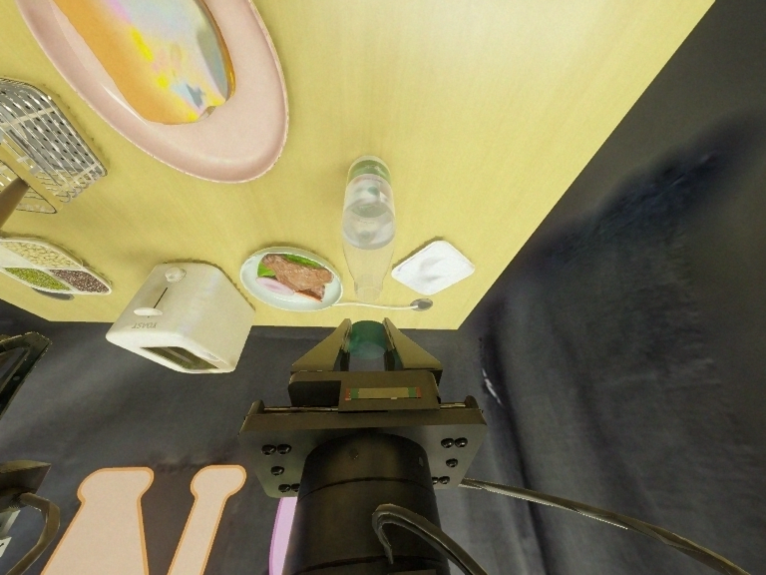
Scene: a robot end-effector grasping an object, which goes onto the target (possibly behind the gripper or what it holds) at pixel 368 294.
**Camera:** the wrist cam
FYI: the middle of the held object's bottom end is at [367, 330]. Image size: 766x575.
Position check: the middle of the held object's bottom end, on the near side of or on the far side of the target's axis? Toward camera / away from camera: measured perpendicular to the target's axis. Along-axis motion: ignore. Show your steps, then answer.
Leading end at [367, 330], target at [368, 294]
Gap along the axis ≈ 32.5 mm
Pushed straight on, it lands at [368, 298]
Its miss has a component of 3.4 px to the far side
Scale that way ≈ 0.63 px/mm
Offset = 3.4 / 0.63 = 5.4 mm
Answer: Far side
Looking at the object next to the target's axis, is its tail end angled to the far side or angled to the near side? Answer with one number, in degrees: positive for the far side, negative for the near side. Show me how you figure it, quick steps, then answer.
Leading end at [367, 330]
10 mm back along its center line: [367, 341]
If it were straight, that would be at [367, 342]
The difference has a component of 0.4 px to the near side
At about 0.52 px/mm, that's 0.4 / 0.52 = 0.8 mm
Its tail end leans asin(0.8 / 10) = 5° that way, so its leading end points to the far side
Answer: -5
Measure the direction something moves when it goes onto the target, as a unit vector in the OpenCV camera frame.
[-0.03, -0.80, 0.60]
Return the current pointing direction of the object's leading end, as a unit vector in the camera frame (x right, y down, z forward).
[-0.02, -0.75, 0.66]
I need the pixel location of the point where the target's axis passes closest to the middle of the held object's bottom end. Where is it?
[367, 327]
